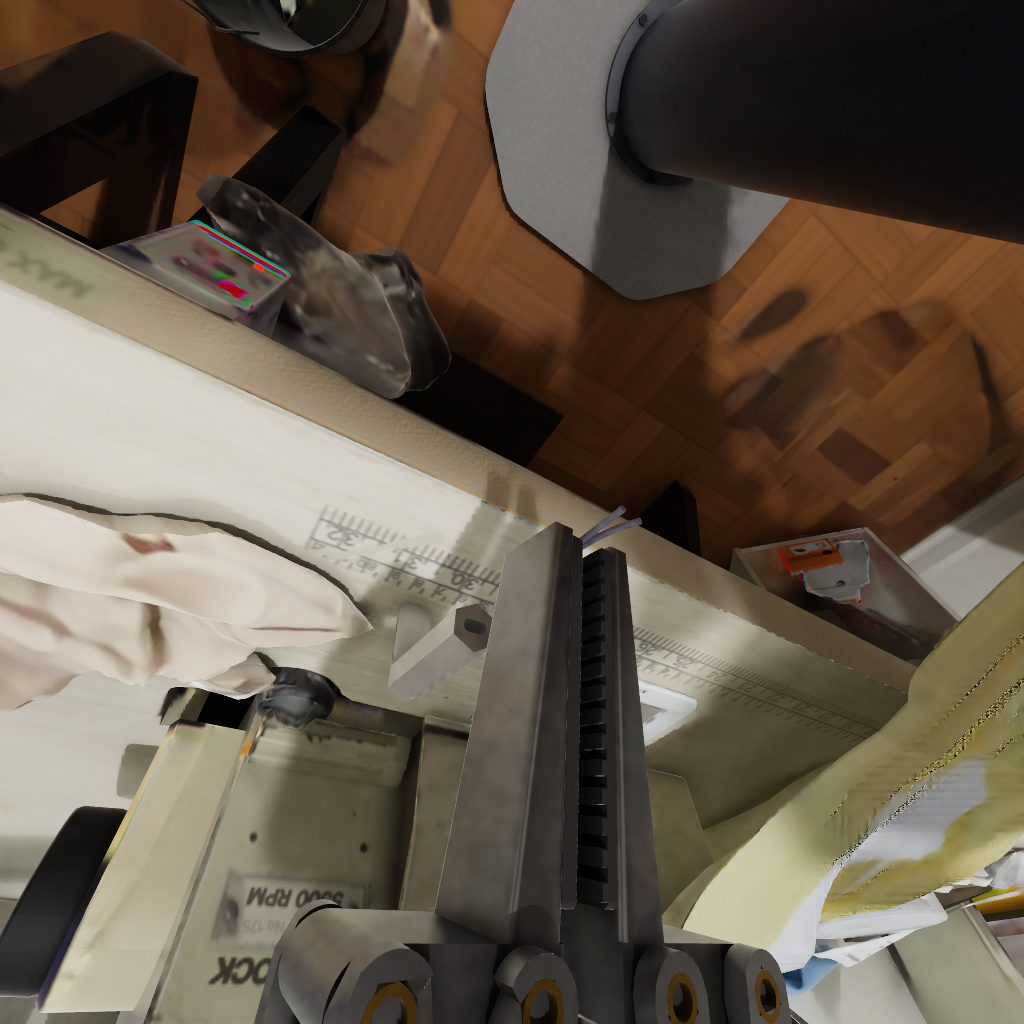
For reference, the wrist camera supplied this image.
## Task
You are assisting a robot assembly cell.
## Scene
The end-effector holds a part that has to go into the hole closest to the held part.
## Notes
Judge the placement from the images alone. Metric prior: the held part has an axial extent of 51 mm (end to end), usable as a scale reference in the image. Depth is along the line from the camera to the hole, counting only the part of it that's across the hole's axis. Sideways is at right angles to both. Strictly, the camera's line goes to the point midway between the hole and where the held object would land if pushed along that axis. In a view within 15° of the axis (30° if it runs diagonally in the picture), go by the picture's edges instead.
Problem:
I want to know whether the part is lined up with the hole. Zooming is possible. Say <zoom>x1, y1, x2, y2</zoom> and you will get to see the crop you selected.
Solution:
<zoom>420, 580, 520, 680</zoom>
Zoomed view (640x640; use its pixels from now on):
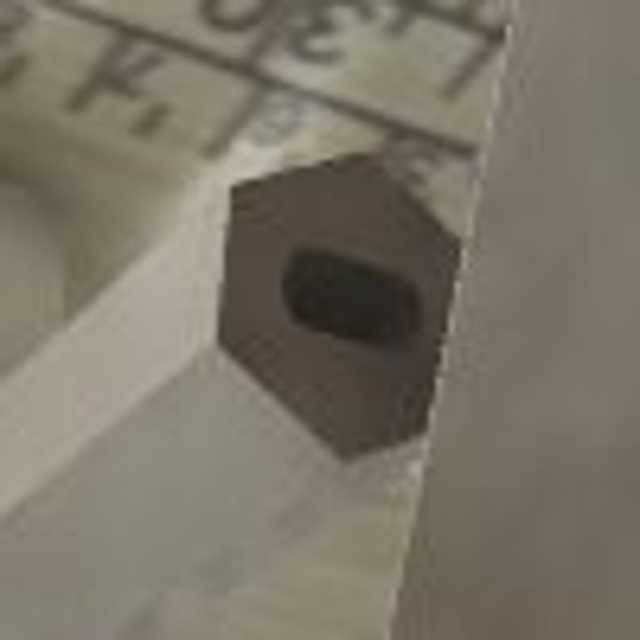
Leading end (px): (491, 201)
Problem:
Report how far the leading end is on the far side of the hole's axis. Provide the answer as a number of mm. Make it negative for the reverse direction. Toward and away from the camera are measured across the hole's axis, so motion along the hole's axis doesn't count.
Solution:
-2
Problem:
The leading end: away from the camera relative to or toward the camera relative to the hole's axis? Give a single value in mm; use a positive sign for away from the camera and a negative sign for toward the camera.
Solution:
-2
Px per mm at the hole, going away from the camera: 17.6
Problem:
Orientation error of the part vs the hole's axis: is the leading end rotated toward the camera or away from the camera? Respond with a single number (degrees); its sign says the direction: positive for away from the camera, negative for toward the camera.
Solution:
-1
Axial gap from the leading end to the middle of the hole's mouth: 15 mm
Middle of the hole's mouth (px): (354, 300)
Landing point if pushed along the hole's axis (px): (325, 330)
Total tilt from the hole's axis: 1°
